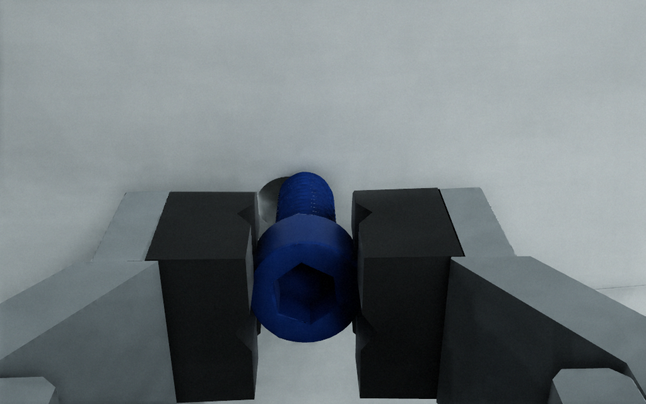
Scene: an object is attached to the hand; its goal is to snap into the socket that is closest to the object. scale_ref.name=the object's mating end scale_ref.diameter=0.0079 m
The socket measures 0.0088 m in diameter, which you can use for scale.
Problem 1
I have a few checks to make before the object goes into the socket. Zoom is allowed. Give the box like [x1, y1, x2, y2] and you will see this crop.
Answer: [200, 104, 500, 404]
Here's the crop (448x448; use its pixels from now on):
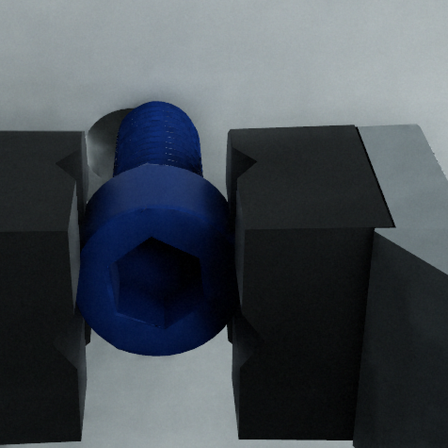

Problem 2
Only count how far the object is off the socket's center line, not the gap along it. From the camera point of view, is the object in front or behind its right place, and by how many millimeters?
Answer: In front, 1.3 mm

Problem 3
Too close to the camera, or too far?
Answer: Too close.

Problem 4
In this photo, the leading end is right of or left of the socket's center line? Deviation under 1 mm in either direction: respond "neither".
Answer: right

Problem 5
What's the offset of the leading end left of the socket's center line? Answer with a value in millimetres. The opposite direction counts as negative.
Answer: -2.8

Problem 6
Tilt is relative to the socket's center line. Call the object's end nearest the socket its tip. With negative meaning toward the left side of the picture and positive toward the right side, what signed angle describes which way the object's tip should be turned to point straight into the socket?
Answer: -4°

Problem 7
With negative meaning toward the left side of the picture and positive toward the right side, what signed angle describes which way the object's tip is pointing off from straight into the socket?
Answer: +4°

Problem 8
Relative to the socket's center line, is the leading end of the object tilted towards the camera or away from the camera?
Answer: away

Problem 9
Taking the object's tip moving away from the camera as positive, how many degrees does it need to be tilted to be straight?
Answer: -13°
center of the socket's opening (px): (129, 147)
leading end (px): (157, 140)
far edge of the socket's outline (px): (136, 183)
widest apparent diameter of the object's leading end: 83 px
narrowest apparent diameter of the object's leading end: 76 px
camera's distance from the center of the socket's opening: 10.2 cm
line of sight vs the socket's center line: 35 deg
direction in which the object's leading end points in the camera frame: [-0.02, -0.38, 0.93]
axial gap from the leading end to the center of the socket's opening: 1.4 mm
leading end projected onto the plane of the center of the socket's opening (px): (156, 132)
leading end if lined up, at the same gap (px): (130, 155)
